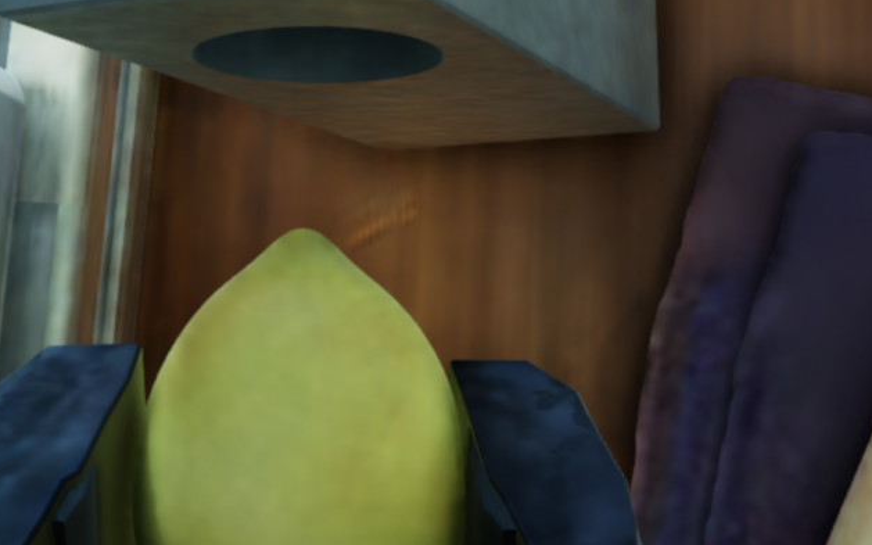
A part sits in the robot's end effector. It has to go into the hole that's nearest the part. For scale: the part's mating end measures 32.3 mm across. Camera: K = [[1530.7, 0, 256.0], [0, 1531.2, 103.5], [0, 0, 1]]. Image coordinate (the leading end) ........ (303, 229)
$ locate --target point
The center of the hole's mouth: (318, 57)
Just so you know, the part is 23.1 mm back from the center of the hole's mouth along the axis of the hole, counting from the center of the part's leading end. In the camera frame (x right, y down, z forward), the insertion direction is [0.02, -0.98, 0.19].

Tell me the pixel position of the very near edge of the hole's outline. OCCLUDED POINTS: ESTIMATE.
(319, 26)
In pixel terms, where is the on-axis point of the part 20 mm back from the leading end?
(301, 382)
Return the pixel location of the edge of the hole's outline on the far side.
(317, 83)
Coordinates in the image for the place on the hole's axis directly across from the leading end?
(317, 230)
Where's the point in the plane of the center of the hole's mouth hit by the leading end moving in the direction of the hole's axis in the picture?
(305, 56)
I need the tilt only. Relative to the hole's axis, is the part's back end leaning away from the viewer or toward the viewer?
toward
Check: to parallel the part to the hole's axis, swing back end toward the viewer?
no
